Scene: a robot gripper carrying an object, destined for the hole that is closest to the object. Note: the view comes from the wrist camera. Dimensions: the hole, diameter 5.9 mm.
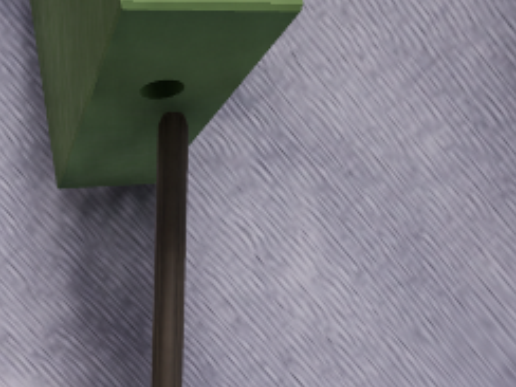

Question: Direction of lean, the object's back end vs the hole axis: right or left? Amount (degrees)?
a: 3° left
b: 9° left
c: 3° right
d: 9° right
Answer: b
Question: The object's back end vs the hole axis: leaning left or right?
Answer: Left
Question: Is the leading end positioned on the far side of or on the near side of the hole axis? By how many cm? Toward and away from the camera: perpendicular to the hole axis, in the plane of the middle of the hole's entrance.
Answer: Far side, 0.81 cm
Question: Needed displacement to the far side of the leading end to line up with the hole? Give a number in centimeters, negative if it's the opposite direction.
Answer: -0.81
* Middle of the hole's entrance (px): (162, 89)
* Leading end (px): (173, 115)
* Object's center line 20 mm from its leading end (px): (169, 260)
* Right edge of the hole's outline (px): (184, 86)
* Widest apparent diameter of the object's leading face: 31 px
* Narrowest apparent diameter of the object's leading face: 11 px
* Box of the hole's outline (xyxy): [139, 79, 184, 98]
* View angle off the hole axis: 69°
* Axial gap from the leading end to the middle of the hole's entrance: 0.06 cm
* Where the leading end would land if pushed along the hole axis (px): (173, 111)
